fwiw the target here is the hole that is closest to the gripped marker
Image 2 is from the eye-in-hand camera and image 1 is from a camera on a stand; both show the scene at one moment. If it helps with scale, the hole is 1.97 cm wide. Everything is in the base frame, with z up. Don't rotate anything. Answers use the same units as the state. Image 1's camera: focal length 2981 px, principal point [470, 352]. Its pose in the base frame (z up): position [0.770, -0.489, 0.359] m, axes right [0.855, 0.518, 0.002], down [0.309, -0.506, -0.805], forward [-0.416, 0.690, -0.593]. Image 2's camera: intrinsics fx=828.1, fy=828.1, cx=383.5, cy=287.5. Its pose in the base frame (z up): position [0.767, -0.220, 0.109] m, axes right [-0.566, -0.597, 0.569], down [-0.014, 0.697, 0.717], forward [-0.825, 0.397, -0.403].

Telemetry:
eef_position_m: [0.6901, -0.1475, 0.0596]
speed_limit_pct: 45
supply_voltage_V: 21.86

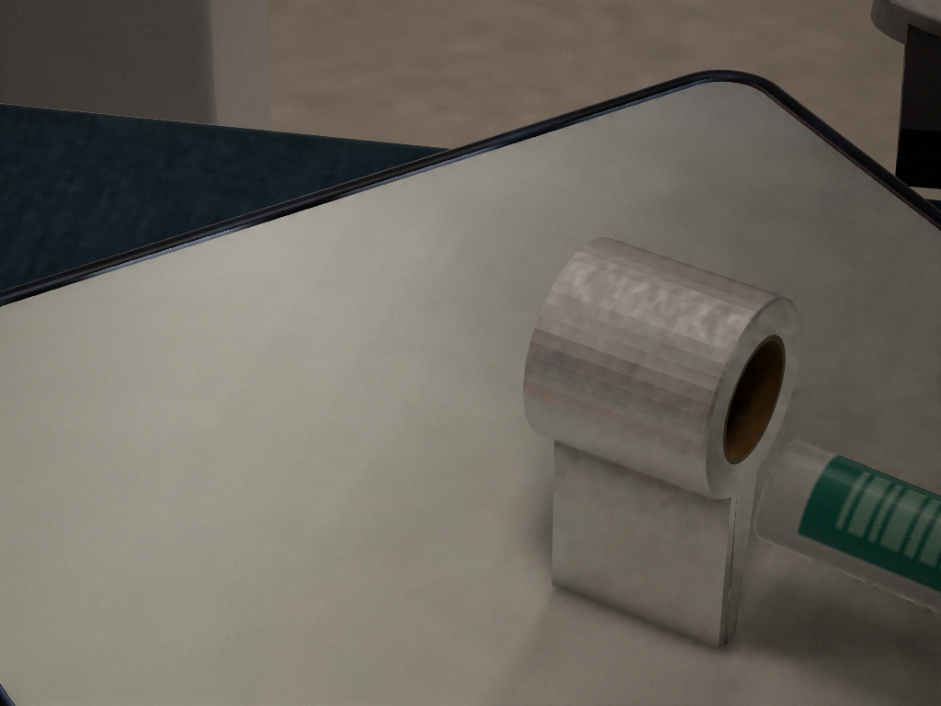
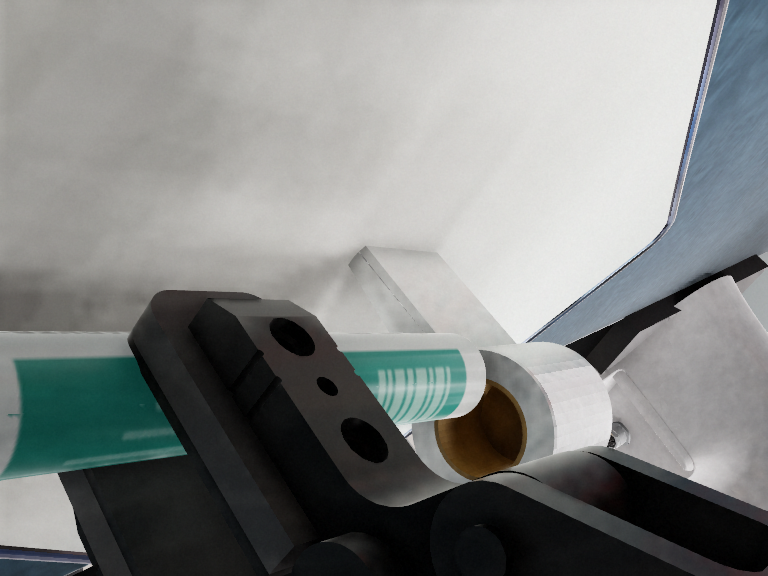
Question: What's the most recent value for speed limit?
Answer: 45%

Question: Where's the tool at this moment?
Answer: [0.6901, -0.1475, 0.0596]

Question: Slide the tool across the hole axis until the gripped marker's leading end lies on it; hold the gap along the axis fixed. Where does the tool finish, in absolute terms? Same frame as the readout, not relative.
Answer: [0.6901, -0.1408, 0.0696]
